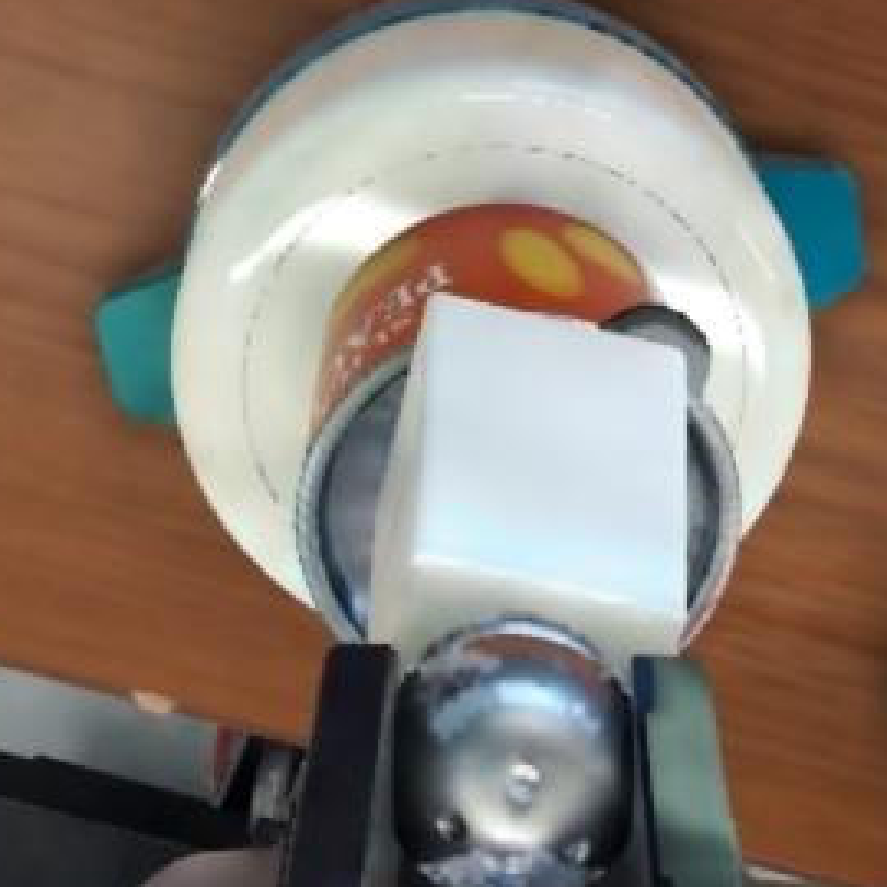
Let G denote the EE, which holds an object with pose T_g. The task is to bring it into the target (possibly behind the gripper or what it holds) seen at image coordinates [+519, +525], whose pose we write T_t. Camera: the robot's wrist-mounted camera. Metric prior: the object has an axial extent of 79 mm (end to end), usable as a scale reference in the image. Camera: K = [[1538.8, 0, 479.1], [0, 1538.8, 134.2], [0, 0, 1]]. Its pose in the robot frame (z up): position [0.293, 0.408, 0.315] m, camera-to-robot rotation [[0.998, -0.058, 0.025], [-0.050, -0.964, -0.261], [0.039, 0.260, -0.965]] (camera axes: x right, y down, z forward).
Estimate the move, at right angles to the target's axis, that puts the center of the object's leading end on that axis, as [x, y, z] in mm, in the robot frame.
[-1.4, -18.2, 0.0]
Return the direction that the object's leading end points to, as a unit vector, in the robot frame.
[0.09, 0.01, -1.00]
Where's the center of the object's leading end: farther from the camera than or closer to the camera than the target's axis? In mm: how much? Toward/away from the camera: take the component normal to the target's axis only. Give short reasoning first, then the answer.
Leading end at (527, 431), target at (519, 525)
Gap along the axis ≈ 7.1 mm
Pushed straight in, it lands at (524, 409)
Its miss has a component of 114.9 px closer to the camera
Scale that way ≈ 6.36 px/mm
Offset = 114.9 / 6.36 = 18.1 mm
=> 18.1 mm closer
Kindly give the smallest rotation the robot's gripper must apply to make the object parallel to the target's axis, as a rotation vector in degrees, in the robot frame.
[-1, 5, 0]
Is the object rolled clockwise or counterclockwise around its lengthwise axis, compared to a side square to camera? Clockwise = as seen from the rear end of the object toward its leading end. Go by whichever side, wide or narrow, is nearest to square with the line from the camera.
clockwise
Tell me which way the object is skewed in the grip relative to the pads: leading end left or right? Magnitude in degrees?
1° right
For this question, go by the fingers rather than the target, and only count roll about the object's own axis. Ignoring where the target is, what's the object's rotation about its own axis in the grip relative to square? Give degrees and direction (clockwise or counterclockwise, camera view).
12° clockwise
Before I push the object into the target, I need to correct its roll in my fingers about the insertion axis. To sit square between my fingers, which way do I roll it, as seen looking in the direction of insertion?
Counterclockwise
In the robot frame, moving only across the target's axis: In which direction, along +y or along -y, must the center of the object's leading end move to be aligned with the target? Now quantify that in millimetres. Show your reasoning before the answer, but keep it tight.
Move right ≈ -2.9 mm, along [1.00, 0.08, 0.00]
Move farther from the camera ≈ 18.1 mm, along [0.08, -1.00, 0.00]
y: -2.9 × 0.08 + 18.1 × -1.0 = -18.3 mm
=> 18.3 mm -y
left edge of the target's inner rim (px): (320, 553)
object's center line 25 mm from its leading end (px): (523, 526)
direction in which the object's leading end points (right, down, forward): [0.05, -0.27, 0.96]
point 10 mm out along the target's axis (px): (524, 562)
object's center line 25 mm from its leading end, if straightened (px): (541, 523)
